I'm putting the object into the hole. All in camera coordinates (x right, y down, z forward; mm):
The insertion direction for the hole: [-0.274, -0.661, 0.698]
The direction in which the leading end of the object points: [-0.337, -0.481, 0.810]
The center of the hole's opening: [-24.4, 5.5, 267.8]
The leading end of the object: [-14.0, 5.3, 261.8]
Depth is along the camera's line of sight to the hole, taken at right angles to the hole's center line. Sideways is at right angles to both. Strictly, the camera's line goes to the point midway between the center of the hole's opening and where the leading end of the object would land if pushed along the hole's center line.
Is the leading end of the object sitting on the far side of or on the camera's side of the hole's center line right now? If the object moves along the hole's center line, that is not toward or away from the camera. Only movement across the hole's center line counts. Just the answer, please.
camera's side
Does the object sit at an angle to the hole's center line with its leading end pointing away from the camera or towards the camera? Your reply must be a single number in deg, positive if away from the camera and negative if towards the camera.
+11
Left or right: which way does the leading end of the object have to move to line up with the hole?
left
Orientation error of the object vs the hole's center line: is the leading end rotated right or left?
left
